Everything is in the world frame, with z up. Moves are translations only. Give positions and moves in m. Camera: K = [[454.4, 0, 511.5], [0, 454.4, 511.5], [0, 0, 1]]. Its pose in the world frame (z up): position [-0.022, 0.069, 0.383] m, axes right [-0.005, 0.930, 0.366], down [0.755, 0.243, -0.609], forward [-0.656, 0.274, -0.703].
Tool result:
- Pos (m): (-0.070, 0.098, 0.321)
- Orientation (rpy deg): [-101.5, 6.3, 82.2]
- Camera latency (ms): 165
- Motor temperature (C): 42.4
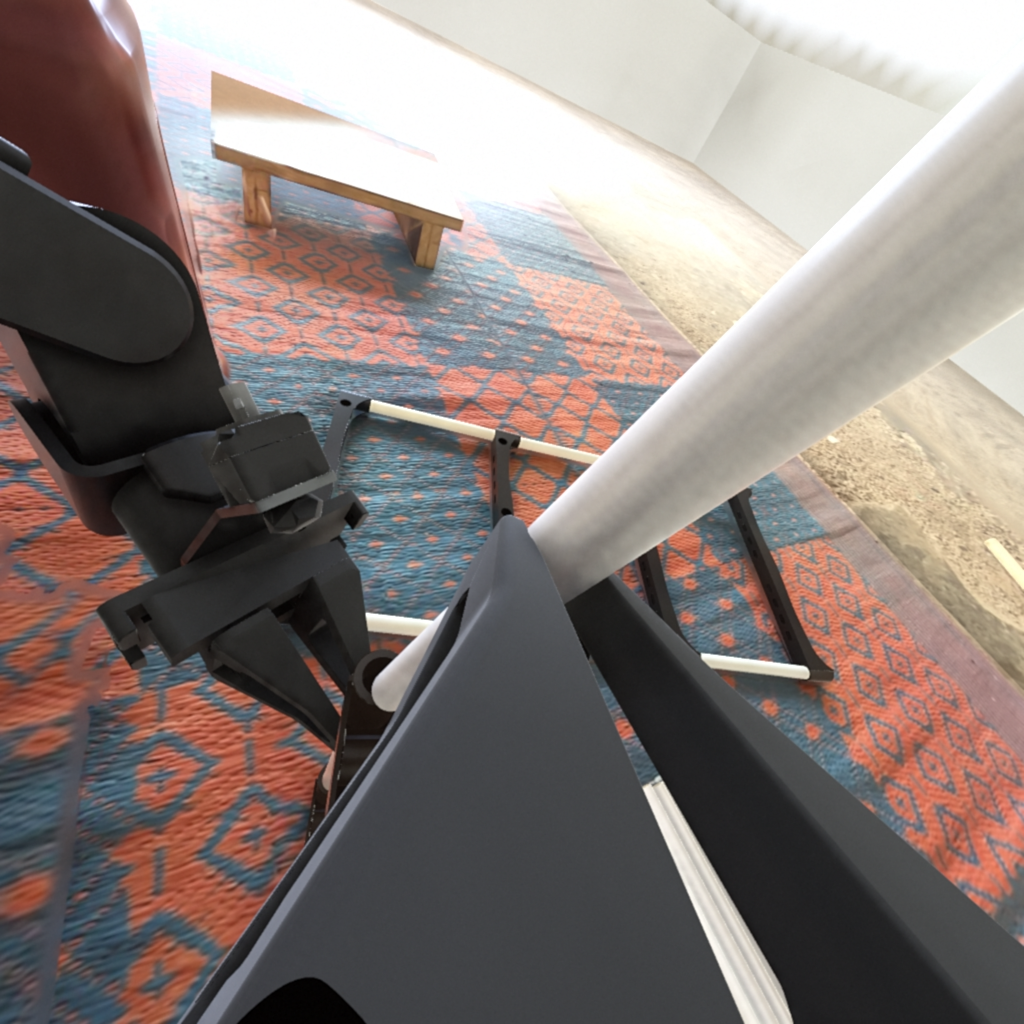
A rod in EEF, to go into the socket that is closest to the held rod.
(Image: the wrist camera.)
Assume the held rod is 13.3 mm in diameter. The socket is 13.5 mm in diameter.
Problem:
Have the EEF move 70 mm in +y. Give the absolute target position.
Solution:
(-0.070, 0.168, 0.321)
